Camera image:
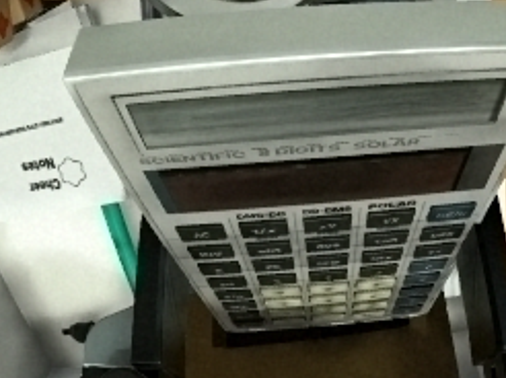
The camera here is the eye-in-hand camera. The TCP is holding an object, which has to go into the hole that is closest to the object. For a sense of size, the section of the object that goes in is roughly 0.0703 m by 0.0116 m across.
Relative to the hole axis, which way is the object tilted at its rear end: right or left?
right
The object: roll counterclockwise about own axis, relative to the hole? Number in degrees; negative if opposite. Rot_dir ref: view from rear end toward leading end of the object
0
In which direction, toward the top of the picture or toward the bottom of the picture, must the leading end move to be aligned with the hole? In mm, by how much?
down, 0.4 mm
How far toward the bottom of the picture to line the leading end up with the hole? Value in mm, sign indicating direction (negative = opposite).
+0.4
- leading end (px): x=325, y=311
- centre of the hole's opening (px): x=307, y=320
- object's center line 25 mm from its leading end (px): x=324, y=289
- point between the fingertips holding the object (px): x=321, y=193
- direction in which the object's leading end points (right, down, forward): [-0.03, 0.55, 0.83]
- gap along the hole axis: 9.5 mm
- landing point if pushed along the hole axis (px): x=329, y=318
